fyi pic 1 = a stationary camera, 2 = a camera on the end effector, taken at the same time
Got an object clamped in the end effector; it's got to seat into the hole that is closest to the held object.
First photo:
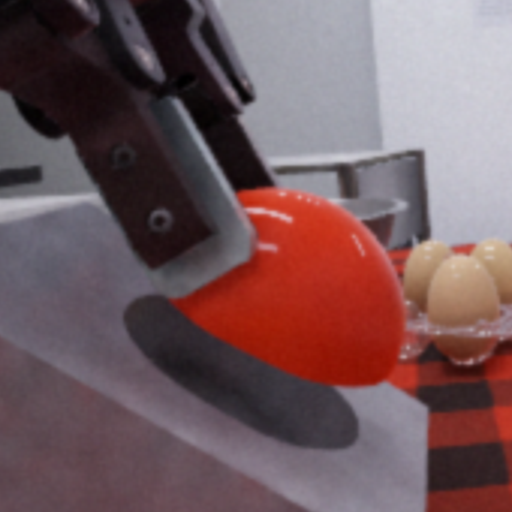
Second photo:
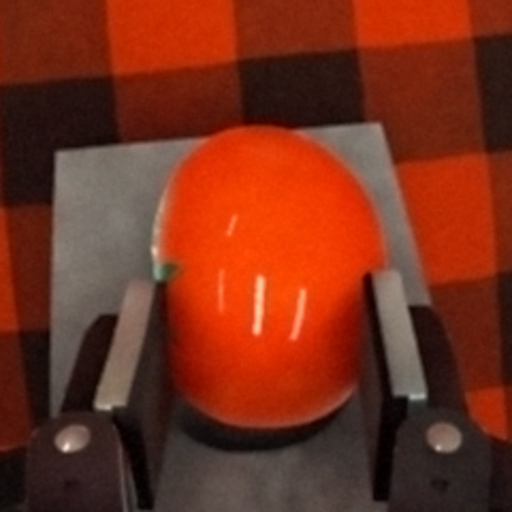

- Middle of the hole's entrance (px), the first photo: (247, 370)
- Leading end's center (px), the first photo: (275, 315)
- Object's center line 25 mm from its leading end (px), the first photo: (324, 226)
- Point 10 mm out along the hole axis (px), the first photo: (270, 336)
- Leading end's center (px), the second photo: (265, 280)
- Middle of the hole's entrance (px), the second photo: (254, 313)
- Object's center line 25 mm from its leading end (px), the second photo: (286, 211)
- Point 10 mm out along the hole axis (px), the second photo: (255, 289)
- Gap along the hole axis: 15.6 mm
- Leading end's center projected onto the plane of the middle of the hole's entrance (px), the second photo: (264, 318)
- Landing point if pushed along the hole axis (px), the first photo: (240, 370)

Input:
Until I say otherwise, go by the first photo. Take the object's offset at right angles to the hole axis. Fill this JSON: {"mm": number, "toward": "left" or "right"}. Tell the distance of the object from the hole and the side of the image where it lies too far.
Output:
{"mm": 1.5, "toward": "left"}

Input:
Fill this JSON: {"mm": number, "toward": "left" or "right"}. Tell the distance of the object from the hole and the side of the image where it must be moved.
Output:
{"mm": 1.5, "toward": "right"}

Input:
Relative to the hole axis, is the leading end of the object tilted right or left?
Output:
Right

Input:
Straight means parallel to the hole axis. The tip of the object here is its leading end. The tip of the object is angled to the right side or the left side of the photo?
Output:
It is angled to the right side.

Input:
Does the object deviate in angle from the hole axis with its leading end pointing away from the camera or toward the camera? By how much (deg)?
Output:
Away, 6.8°

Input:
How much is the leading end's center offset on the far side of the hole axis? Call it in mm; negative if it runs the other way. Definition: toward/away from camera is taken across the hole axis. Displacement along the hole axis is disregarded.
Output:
-1.8

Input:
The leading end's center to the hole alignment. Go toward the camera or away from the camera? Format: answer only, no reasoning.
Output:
Away

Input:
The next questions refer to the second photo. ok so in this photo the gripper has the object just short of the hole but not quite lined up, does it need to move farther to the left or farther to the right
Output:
farther to the left
